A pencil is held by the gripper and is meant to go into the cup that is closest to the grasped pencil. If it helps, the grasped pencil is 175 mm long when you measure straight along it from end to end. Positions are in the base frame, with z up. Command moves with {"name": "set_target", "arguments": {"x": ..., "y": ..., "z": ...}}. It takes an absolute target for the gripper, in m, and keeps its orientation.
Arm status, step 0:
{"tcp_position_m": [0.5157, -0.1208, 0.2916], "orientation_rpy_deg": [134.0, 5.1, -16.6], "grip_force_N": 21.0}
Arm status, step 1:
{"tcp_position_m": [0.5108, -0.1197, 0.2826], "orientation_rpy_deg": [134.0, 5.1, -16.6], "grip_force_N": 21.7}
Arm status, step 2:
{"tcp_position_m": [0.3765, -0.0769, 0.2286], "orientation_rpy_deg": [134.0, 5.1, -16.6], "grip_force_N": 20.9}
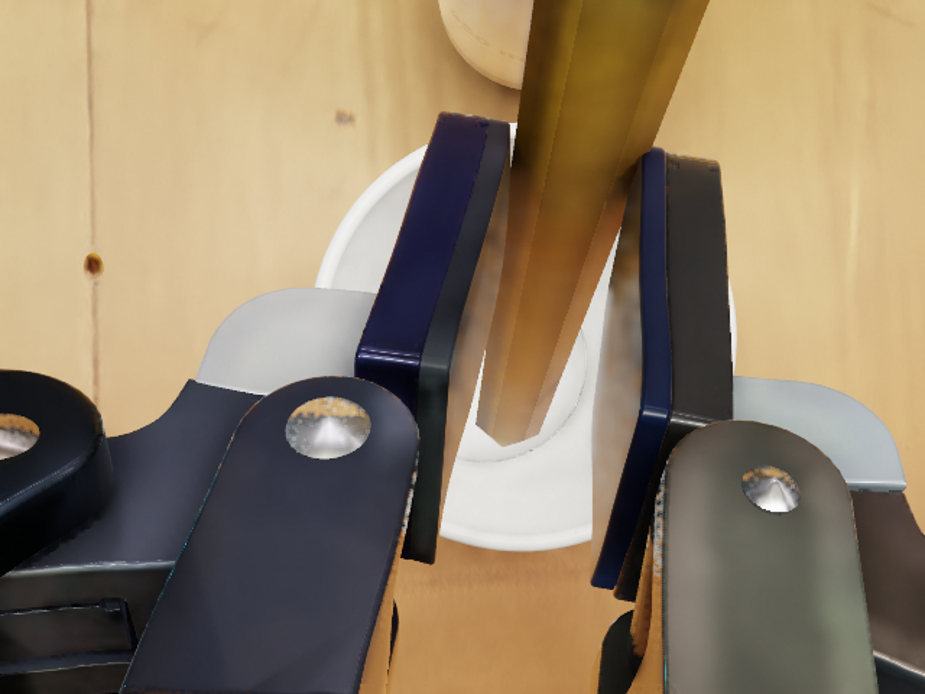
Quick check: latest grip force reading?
20.9 N
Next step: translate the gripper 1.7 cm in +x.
{"name": "set_target", "arguments": {"x": 0.3935, "y": -0.0769, "z": 0.2286}}
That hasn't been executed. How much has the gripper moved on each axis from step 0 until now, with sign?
[-0.1392, 0.0439, -0.0630]
